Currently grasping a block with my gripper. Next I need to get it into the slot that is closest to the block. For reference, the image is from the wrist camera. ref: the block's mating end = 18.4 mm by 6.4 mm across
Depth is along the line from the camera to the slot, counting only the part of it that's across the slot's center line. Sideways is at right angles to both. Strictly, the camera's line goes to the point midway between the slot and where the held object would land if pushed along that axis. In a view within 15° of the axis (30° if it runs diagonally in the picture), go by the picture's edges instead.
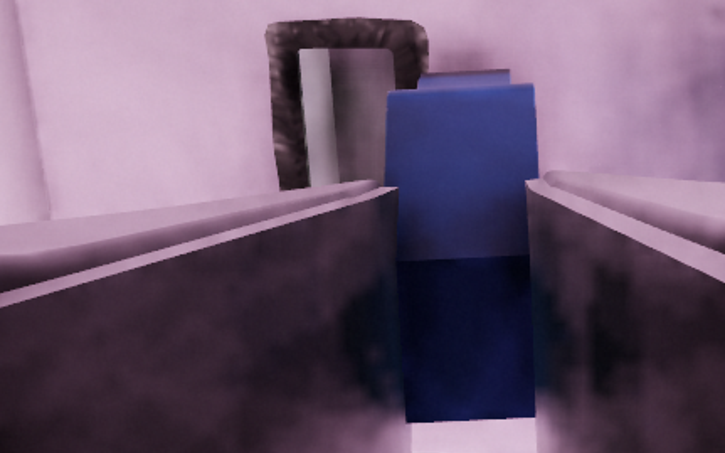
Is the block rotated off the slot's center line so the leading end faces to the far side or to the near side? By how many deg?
Far side, 9 degrees

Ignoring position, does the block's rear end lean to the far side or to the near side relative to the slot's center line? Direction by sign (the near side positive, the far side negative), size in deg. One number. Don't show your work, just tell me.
9

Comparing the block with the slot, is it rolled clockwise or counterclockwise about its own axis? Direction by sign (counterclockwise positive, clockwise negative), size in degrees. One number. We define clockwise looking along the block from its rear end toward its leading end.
1

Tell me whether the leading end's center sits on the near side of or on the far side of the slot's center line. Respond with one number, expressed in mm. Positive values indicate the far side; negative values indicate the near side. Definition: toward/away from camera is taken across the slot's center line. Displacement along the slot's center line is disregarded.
-3.6

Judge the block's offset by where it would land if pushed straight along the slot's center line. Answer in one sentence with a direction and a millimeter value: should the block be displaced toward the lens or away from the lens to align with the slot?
It should be displaced 3.6 mm away from the lens.

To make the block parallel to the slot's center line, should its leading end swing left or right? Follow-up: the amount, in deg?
Right, 4 degrees

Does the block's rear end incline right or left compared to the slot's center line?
Right

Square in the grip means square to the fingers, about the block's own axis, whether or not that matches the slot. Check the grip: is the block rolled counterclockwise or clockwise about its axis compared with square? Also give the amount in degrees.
Counterclockwise, 1 degree

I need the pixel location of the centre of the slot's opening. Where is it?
x=353, y=169

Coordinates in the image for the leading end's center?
x=472, y=195

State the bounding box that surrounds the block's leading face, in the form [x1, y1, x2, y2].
[419, 68, 523, 316]

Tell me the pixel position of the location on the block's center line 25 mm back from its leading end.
x=467, y=330

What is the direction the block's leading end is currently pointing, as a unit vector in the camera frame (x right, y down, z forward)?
[0.02, -0.26, 0.96]

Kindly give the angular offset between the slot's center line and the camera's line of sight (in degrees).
26 degrees

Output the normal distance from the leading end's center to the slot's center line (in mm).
9.5 mm
